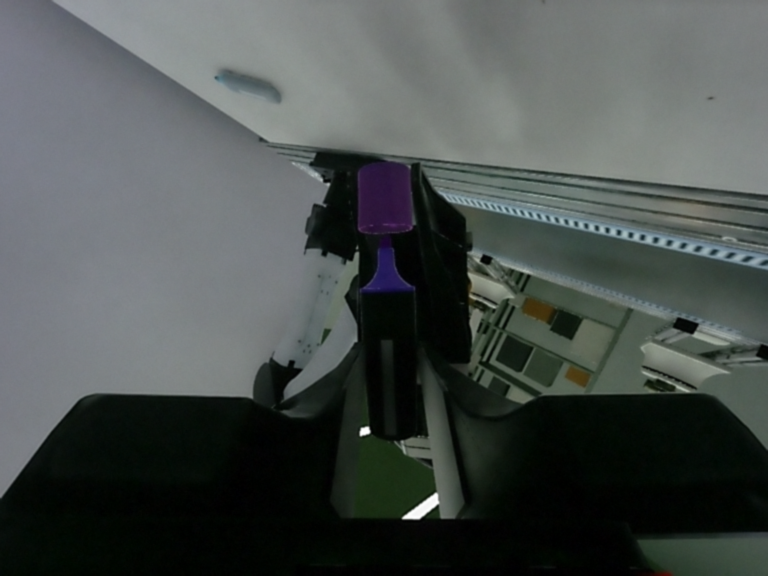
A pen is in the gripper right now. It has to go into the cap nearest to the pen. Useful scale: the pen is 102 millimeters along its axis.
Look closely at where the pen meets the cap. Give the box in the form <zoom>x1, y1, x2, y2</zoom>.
<zoom>330, 200, 430, 300</zoom>
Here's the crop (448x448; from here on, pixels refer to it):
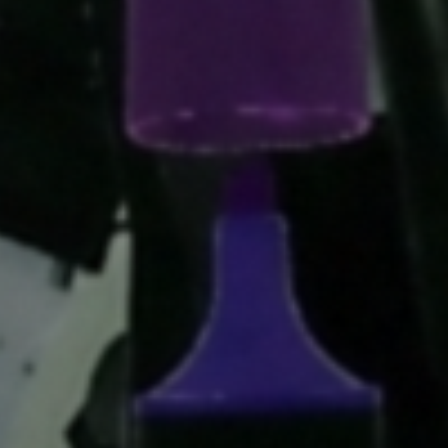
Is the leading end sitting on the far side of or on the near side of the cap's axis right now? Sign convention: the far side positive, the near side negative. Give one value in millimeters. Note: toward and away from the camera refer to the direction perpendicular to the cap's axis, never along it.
0.3
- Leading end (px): [248, 159]
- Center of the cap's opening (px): [248, 129]
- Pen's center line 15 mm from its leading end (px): [253, 294]
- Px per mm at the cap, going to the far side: 2.4
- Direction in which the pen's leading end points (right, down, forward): [-0.04, -1.00, -0.03]
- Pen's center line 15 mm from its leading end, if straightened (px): [251, 293]
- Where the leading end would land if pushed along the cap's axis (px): [248, 130]
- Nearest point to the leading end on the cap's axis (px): [249, 158]
